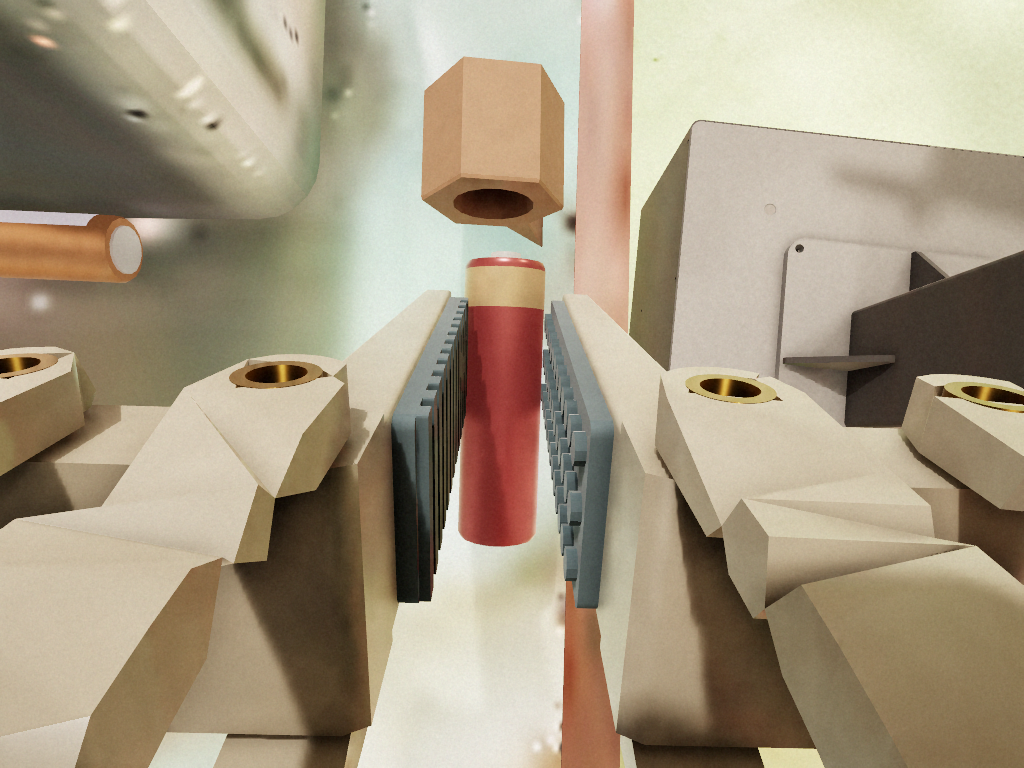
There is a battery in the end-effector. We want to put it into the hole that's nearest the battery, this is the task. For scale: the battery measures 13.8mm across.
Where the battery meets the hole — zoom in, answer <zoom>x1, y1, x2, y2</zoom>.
<zoom>340, 140, 780, 580</zoom>
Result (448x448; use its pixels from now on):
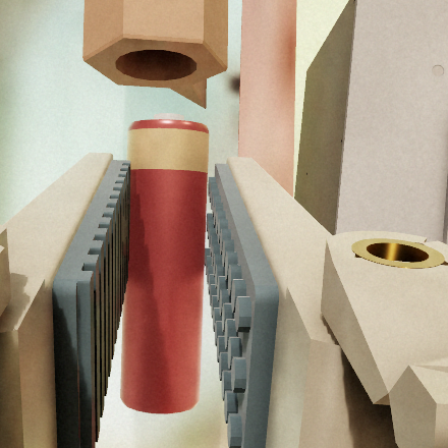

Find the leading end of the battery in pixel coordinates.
(169, 115)

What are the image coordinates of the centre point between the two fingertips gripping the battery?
(168, 220)

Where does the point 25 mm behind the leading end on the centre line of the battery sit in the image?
(164, 261)

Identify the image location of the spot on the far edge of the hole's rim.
(156, 80)

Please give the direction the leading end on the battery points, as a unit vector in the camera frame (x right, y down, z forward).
[0.03, -1.00, -0.05]

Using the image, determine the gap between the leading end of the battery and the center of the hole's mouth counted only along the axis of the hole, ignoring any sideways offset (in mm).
11

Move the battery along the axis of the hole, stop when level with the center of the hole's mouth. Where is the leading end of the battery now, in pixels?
(170, 54)

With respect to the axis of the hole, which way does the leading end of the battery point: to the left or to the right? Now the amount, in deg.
1° right

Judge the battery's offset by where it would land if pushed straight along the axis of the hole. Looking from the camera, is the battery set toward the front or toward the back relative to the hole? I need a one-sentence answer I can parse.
It is set toward the front.

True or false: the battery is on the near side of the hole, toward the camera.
True

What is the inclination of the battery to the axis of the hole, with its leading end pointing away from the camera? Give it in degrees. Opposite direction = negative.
-8

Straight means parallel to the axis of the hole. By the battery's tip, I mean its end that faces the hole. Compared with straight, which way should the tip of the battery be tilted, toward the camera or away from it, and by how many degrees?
Away from the camera, 8°
